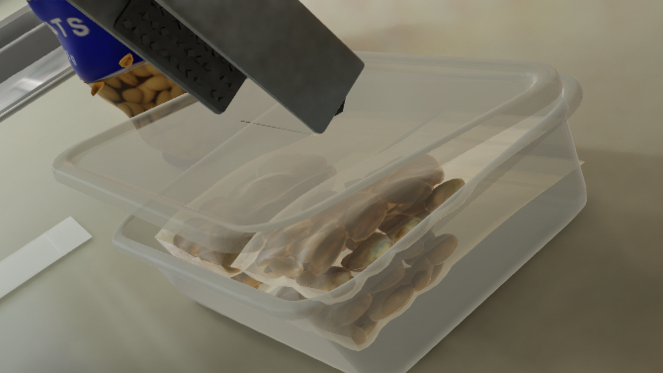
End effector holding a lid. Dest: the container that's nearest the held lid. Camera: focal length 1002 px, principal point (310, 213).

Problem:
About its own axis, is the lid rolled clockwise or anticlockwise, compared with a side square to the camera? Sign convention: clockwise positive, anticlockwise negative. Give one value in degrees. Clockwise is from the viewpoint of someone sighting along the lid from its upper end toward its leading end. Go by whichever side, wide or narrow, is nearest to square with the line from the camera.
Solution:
-26
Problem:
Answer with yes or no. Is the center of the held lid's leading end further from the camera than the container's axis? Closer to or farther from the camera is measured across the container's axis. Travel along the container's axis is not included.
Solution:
Yes
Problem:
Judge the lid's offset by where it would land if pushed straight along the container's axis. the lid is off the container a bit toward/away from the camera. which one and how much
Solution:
away, 2 mm
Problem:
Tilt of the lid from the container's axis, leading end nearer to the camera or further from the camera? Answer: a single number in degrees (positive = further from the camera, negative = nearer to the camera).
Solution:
0
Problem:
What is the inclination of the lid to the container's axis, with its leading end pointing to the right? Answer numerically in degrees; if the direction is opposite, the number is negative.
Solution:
-11
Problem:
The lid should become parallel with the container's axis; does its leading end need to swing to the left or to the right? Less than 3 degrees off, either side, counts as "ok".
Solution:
Right
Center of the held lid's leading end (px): (278, 132)
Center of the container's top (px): (312, 166)
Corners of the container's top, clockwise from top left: (94, 236), (314, 74), (613, 69), (309, 328)
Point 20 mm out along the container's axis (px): (284, 116)
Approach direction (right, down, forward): [0.47, 0.80, 0.37]
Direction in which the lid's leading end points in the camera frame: [0.29, 0.88, 0.36]
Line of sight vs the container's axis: 71 degrees
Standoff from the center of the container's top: 16 mm
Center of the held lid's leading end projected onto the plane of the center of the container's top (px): (300, 170)
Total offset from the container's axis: 5 mm
